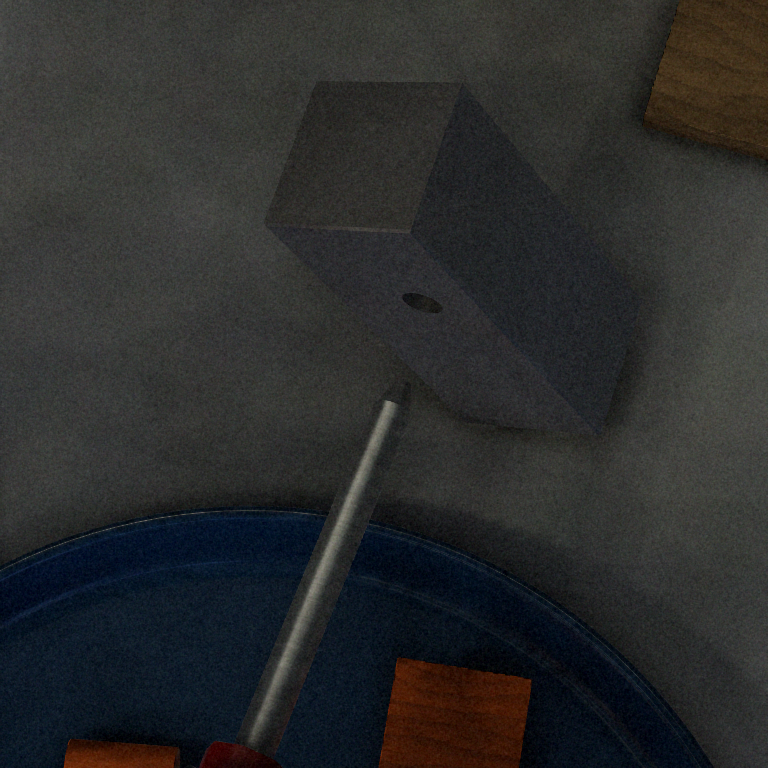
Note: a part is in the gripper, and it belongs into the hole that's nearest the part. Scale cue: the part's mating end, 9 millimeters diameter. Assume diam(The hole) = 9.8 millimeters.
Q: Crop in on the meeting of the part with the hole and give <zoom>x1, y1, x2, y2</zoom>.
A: <zoom>250, 220, 560, 530</zoom>
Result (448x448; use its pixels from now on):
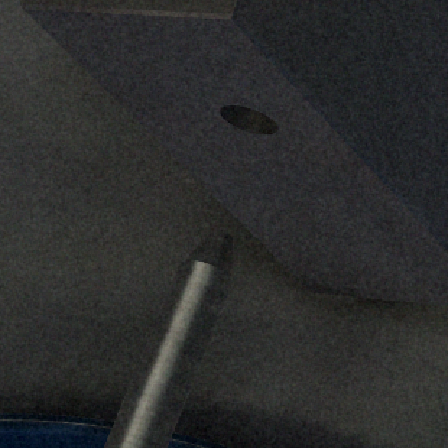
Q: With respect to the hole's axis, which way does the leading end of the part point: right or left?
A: Right
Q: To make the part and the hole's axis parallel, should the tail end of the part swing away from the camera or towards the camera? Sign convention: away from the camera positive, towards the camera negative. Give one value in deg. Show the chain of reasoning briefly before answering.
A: If it were straight, the part would be seen about 70° from end-on
It's seen about 64° from end-on
Its tail end leans 70 - 64 = 6° towards the camera, so its leading end points away from the camera
Answer: 6
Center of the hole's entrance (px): (249, 120)
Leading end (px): (222, 234)
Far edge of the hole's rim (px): (245, 130)
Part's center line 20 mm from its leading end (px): (178, 341)
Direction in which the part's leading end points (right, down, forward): [0.34, -0.83, 0.44]
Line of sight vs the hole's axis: 68°
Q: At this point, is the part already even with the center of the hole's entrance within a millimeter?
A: No
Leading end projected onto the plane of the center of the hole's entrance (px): (261, 121)
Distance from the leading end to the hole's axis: 2.1 mm
